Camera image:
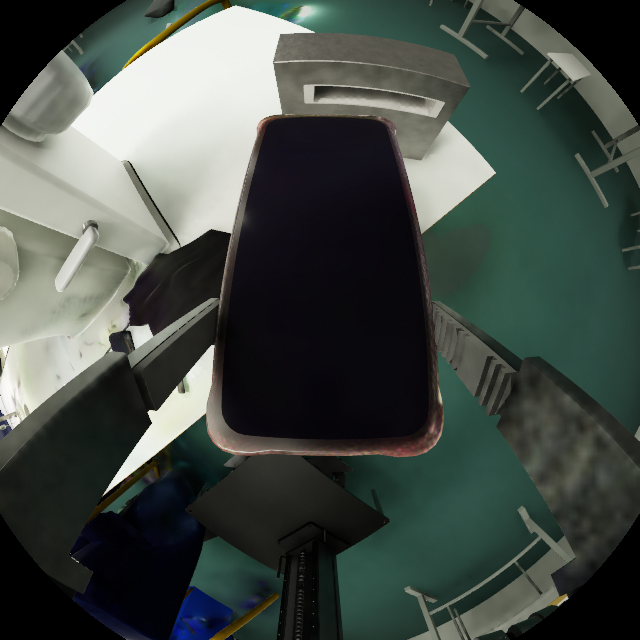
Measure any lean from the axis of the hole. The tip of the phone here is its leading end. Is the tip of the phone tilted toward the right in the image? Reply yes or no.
no
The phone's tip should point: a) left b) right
b
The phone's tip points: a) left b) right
a
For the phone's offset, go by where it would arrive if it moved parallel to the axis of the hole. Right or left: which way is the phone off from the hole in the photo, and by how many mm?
Left, 33.0 mm
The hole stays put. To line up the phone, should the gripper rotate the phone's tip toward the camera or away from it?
Rotate the tip 16° toward the camera.
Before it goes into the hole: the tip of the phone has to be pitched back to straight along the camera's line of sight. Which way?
Toward the lens
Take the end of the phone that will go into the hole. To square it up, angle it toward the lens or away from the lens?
Toward the lens
